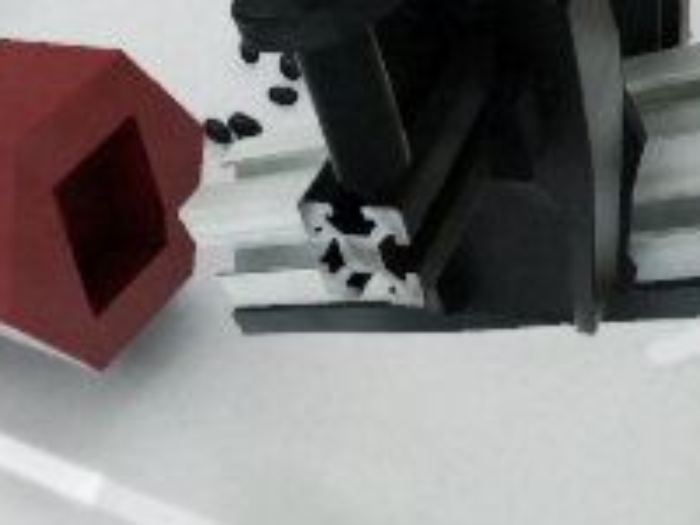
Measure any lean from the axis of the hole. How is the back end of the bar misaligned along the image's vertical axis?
Tilted up

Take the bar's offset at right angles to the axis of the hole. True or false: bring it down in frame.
True

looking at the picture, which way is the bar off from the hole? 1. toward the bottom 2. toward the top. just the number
2

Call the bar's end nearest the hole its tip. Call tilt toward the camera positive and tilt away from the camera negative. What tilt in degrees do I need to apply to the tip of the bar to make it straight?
+12°

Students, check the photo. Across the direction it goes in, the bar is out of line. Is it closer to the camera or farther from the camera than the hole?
Farther
